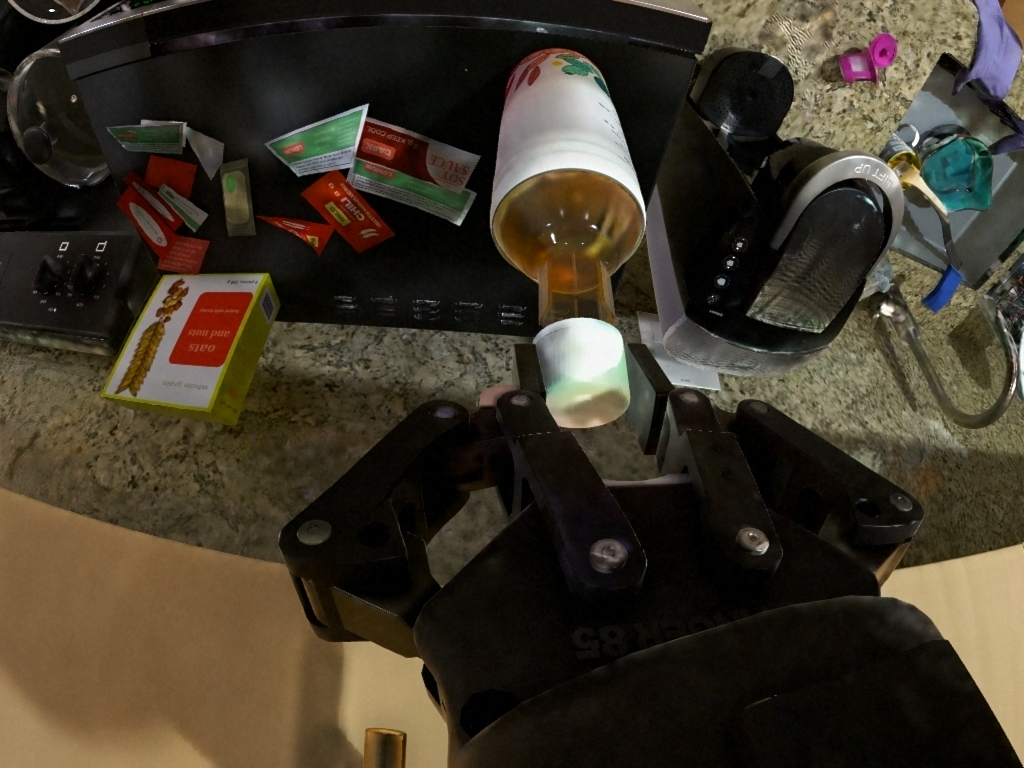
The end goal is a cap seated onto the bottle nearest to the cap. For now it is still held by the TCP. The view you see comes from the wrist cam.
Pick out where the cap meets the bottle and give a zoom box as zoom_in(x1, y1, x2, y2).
zoom_in(500, 260, 670, 430)
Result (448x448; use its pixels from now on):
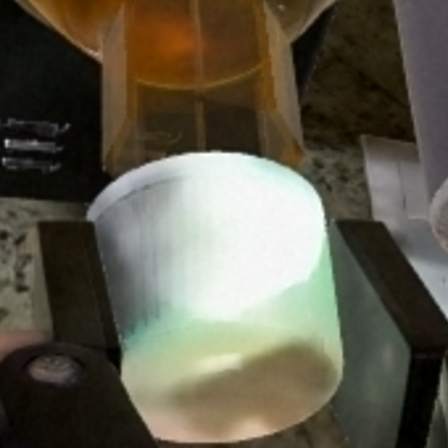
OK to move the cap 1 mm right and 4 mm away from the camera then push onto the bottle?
No. That move goes the wrong way. Move the cap 1 mm right and 4 mm toward the camera. Then push it straight on.
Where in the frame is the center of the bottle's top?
[203, 160]
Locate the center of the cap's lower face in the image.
[203, 226]
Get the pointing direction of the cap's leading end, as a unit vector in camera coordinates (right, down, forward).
[0.02, -0.84, 0.54]
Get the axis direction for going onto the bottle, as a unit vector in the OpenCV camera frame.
[0.02, -0.83, 0.55]
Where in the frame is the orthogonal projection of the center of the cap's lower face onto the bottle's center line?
[206, 206]
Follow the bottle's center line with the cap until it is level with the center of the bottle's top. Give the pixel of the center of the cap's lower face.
[200, 180]
